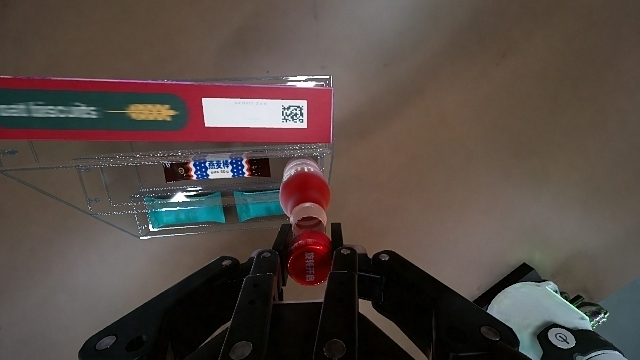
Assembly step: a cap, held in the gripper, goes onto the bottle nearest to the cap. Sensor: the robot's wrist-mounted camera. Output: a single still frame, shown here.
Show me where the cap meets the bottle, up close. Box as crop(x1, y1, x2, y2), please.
crop(240, 190, 340, 290)
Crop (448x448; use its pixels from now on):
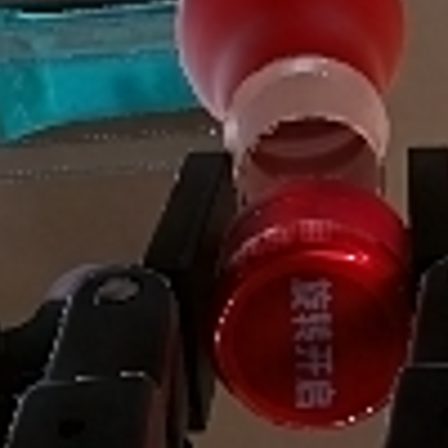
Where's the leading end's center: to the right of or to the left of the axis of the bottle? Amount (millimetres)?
0 mm
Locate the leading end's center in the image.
[318, 266]
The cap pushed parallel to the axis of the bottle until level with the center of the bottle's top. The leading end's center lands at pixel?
[312, 205]
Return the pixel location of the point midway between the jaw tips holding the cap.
[323, 213]
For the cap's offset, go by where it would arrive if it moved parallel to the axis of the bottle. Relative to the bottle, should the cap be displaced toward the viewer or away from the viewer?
Toward the viewer
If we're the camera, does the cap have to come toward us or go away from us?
toward us
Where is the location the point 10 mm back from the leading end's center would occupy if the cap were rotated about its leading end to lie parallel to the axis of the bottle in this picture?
[323, 306]
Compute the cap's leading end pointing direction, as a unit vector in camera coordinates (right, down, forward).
[0.00, -0.21, 0.98]
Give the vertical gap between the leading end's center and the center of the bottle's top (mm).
18
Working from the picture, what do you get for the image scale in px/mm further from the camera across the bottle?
5.8
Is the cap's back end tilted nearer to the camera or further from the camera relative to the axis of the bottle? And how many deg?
3° nearer
